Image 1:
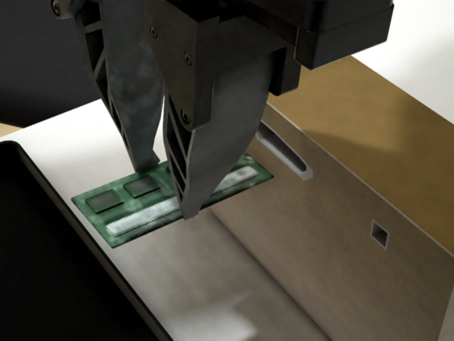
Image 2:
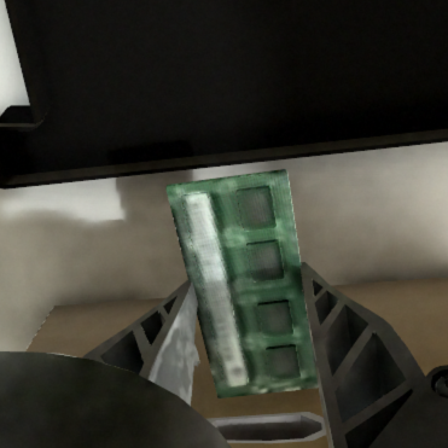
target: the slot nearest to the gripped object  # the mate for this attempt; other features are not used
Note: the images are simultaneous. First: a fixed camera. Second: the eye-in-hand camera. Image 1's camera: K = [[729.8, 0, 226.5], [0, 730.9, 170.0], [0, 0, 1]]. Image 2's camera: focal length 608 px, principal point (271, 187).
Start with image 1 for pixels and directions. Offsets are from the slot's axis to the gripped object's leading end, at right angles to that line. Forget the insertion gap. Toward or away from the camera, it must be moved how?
Toward the camera
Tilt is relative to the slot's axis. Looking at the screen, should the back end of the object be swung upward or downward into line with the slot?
downward
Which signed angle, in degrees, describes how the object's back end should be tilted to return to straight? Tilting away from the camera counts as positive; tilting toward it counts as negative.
+6.1°
